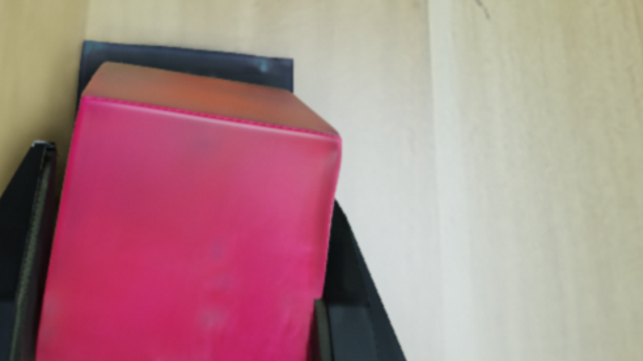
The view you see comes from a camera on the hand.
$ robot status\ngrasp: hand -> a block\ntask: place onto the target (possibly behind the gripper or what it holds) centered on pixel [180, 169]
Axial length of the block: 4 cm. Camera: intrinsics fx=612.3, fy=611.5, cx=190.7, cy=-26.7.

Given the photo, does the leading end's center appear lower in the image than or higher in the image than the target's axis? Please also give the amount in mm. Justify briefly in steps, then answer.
Leading end at (182, 170), target at (180, 169)
Gap along the axis ≈ 8.6 mm
Pushed straight on, it lands at (182, 169)
Its miss has a component of 0.4 px up in the image
Scale that way ≈ 4.81 px/mm
Offset = 0.4 / 4.81 = 0.1 mm
Final answer: 0.1 mm higher

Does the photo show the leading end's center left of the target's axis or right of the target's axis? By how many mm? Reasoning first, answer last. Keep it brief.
Leading end at (182, 170), target at (180, 169)
Gap along the axis ≈ 8.6 mm
Pushed straight on, it lands at (182, 169)
Its miss has a component of 1.9 px right
Scale that way ≈ 4.59 px/mm
Offset = 1.9 / 4.59 = 0.4 mm
Final answer: 0.4 mm right

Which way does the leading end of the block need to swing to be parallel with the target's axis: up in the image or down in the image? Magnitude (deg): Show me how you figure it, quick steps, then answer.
Leading end at (182, 170)
30 mm back along its center line: (191, 224)
If it were straight, that would be at (183, 175)
The difference has a component of 49.5 px down in the image
At about 6.78 px/mm, that's 49.5 / 6.78 = 7.3 mm
Its rear end leans asin(7.3 / 30) = 14° that way, so its leading end points up in the image
Final answer: 14° down

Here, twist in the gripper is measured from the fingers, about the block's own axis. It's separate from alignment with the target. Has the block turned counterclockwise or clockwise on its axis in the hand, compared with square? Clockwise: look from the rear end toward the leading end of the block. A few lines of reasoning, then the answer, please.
Across its leading end, its midline runs from (87, 156) to (276, 185)
Square in the fingers, that would run from (86, 166) to (277, 175)
So it's rolled about 6° clockwise
Final answer: Clockwise

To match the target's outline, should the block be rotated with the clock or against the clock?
against

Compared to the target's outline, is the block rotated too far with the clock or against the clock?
with

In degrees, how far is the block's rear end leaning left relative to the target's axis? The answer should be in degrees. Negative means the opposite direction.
-2

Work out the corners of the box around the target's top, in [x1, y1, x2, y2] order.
[51, 39, 294, 316]

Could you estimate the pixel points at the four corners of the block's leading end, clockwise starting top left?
(104, 59), (291, 89), (261, 281), (70, 253)

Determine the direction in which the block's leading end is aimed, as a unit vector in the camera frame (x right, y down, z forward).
[-0.06, 0.04, 1.00]

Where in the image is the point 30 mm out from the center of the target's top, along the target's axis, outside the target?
(180, 174)

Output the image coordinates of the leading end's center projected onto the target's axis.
(180, 171)
